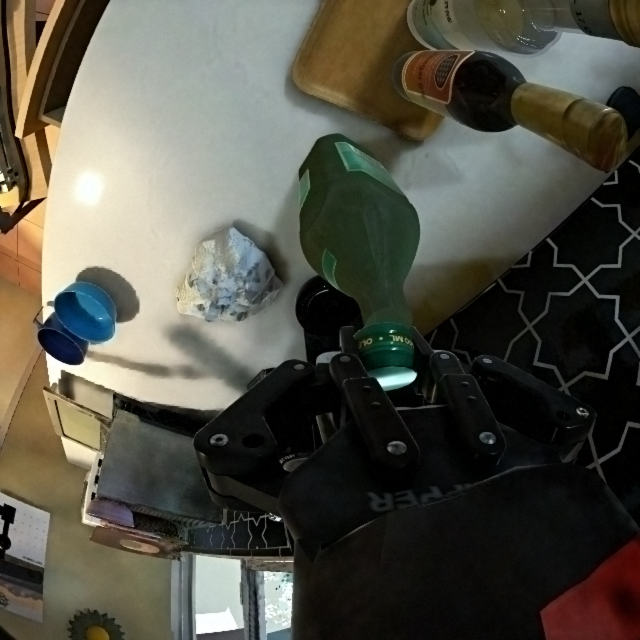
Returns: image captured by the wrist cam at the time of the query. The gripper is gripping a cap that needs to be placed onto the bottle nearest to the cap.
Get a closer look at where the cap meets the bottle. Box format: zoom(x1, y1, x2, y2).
zoom(330, 290, 450, 410)
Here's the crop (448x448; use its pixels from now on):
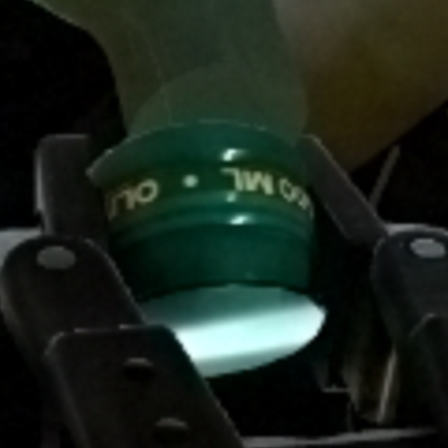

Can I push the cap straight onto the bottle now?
No. Swing the cap's rear end 6° to the right and 8° nearer to the camera, pivoting on its leading end. Move the cap 5.4 mm to the right and 3.6 mm nearer to the camera. Then push it straight on.

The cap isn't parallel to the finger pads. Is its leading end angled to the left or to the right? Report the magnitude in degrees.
0°
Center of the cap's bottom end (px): (192, 179)
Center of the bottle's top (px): (219, 128)
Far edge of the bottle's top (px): (233, 183)
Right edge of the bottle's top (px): (308, 102)
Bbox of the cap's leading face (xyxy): [80, 115, 304, 234]
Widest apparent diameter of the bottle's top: 184 px
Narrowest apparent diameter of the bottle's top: 119 px
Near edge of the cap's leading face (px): (172, 119)
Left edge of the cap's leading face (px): (82, 198)
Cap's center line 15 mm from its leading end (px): (205, 278)
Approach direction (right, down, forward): [-0.07, -0.72, 0.69]
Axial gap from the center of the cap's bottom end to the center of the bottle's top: 4.5 mm
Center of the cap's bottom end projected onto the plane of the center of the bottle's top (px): (186, 154)
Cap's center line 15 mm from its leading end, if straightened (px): (215, 268)
